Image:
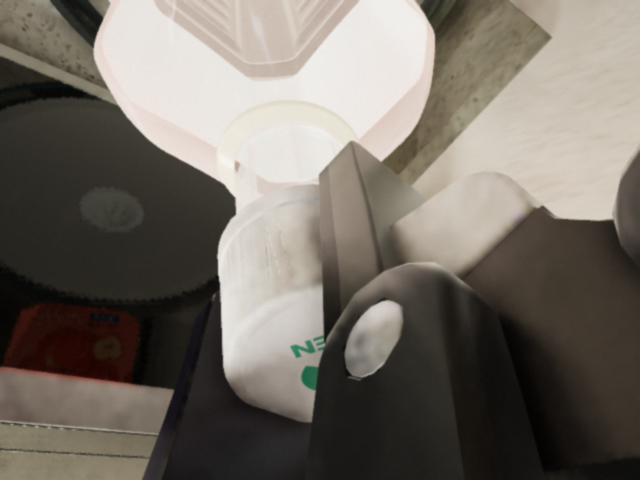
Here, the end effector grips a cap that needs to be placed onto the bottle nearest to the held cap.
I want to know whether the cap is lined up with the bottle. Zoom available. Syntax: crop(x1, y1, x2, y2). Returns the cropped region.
crop(120, 120, 430, 430)
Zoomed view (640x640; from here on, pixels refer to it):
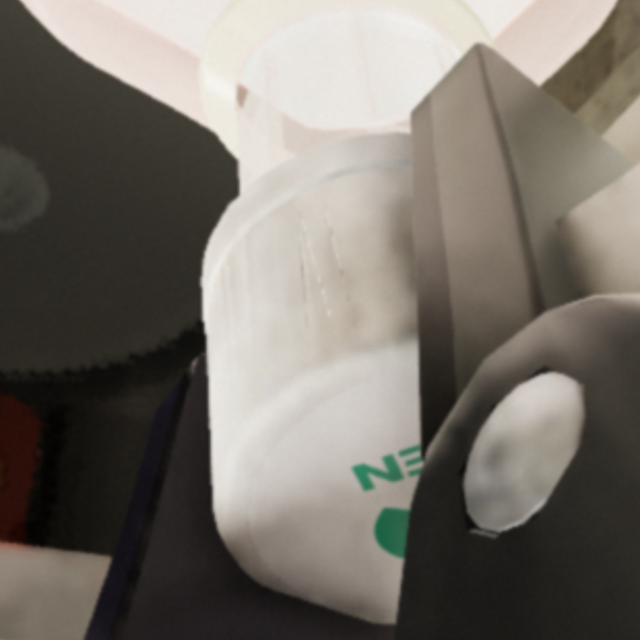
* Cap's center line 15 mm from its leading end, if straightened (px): (413, 437)
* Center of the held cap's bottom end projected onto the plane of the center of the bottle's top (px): (376, 214)
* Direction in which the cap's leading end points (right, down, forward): [-0.16, -0.60, 0.78]
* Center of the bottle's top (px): (379, 227)
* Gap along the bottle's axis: 9 mm

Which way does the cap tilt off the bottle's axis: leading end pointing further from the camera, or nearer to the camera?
Further

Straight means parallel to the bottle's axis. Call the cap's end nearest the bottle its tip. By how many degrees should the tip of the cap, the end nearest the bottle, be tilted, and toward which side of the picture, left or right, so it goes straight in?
2° to the right

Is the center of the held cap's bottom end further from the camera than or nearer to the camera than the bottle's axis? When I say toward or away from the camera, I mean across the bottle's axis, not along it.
Nearer

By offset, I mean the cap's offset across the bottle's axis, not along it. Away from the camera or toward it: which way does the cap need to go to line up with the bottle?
away
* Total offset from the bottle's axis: 2 mm
